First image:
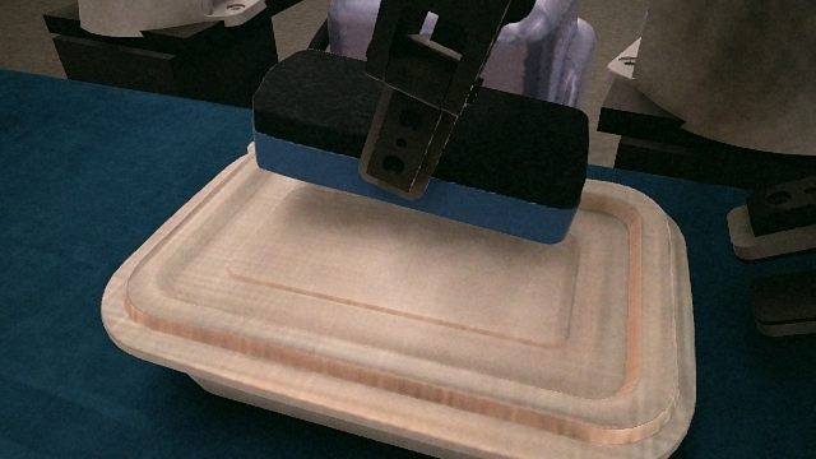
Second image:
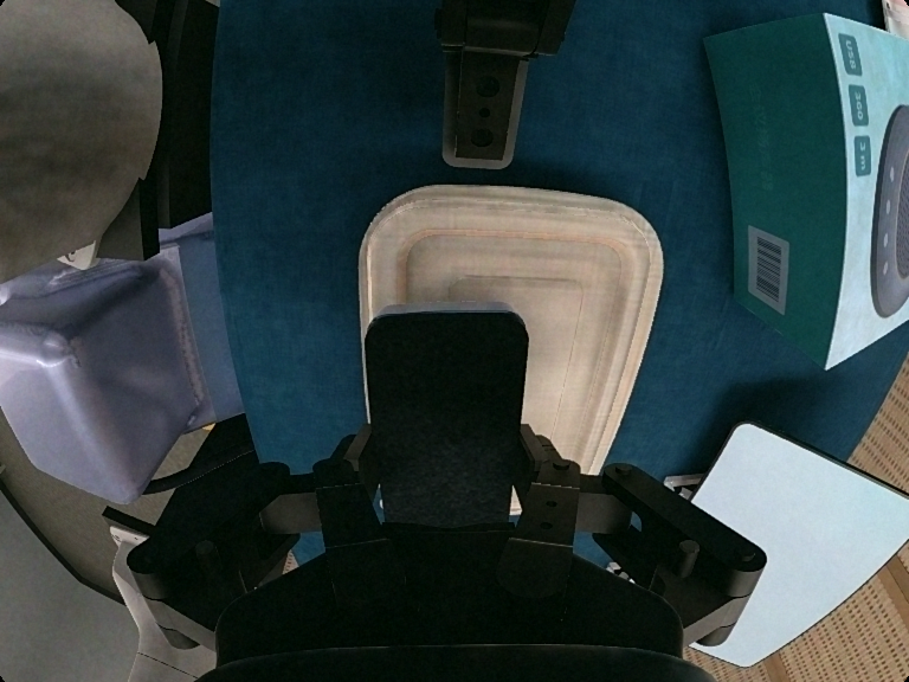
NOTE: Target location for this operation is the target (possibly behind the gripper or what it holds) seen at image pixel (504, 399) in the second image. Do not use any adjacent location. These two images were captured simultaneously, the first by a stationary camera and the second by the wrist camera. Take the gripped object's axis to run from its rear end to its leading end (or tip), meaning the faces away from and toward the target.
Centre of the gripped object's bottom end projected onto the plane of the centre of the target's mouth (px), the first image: (414, 197)

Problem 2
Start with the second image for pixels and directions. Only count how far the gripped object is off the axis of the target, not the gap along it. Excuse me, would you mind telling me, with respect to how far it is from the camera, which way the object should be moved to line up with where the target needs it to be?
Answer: Nearer the camera

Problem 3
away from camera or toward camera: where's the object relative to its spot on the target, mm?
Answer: away from camera, 3 mm
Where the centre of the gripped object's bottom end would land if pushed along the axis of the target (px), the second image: (445, 411)

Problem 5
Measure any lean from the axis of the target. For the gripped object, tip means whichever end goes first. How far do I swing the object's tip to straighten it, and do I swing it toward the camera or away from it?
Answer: 8°, toward the camera

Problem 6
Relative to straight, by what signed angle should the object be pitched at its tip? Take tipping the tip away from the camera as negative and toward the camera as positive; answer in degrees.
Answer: +8°
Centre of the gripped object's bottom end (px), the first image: (413, 164)
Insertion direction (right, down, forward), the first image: [0.03, 0.79, 0.61]

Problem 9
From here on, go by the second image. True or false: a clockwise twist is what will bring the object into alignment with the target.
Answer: True

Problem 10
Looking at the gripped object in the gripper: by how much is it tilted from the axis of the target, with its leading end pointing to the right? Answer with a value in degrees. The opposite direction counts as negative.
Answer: -1

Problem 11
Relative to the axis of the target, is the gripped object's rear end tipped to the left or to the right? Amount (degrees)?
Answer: 1° right
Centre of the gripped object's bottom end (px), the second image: (445, 431)
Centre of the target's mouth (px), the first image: (410, 242)
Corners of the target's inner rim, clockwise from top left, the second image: (395, 225), (639, 243), (566, 499), (405, 502)
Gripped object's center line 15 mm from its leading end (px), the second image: (445, 453)

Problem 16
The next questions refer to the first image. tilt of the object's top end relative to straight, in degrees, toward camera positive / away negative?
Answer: +2°

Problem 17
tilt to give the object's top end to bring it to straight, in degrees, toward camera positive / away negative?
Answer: -2°
